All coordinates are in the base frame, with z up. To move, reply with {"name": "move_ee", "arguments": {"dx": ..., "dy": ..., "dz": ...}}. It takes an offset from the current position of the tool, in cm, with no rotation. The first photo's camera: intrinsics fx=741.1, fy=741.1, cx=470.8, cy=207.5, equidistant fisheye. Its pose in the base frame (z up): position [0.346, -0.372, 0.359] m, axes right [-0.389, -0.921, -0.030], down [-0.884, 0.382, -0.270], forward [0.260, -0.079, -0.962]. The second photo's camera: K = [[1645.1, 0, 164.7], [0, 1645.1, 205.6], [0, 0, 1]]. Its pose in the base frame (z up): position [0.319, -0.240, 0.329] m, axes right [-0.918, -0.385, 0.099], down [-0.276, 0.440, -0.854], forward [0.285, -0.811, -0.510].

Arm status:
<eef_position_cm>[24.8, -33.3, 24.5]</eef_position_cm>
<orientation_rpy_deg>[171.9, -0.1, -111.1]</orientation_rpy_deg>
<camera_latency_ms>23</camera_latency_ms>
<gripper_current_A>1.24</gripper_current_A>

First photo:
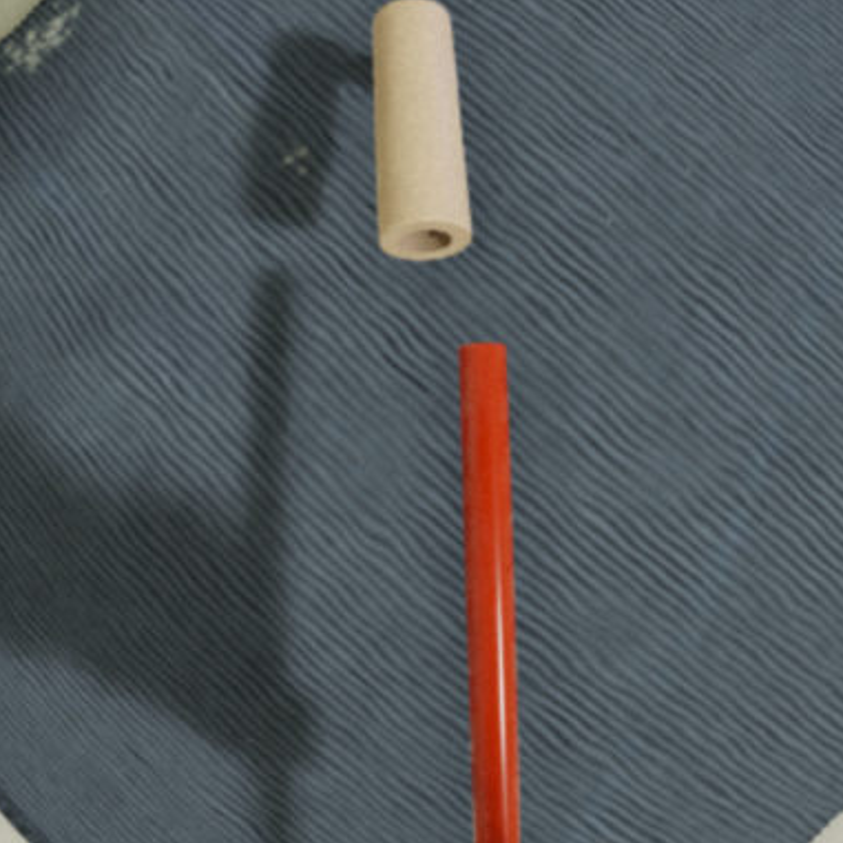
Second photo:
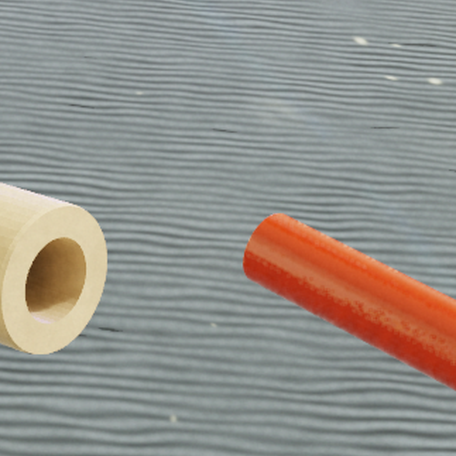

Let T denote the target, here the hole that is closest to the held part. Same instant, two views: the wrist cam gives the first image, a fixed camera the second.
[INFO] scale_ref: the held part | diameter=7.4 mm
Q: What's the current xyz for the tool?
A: [24.8, -33.3, 24.5]
